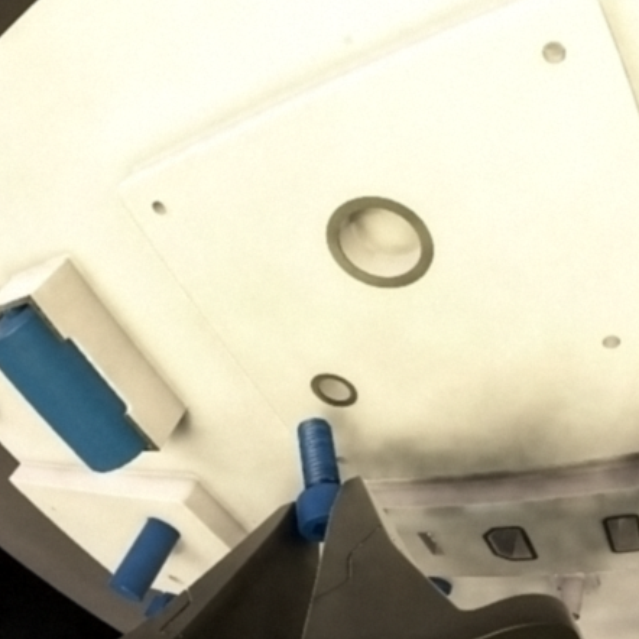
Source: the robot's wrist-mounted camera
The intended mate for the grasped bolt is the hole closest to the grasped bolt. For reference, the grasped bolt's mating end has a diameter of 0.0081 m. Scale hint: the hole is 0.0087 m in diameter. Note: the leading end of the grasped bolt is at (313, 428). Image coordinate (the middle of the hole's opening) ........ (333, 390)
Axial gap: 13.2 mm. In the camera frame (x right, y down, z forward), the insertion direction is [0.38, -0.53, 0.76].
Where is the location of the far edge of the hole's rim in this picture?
(329, 400)
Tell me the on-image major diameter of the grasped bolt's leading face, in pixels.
34 px
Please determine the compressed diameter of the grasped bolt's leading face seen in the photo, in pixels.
21 px
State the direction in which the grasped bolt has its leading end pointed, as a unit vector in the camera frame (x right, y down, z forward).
[-0.07, -0.51, 0.86]
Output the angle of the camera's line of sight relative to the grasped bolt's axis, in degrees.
52°
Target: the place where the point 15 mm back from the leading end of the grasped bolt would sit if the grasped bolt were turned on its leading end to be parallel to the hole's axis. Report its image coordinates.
(291, 477)
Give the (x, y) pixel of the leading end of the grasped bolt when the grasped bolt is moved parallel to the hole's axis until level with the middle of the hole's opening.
(331, 388)
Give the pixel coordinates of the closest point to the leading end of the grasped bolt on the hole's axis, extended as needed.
(316, 430)
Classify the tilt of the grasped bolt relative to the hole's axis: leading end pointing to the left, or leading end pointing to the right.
Left
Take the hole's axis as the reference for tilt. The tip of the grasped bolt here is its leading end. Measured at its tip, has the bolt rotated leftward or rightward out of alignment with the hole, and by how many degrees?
Leftward, 25°
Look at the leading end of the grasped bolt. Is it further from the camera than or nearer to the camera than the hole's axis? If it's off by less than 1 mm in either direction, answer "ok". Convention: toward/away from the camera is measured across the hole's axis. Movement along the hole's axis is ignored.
ok
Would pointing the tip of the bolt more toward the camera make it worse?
No
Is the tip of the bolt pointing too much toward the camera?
No
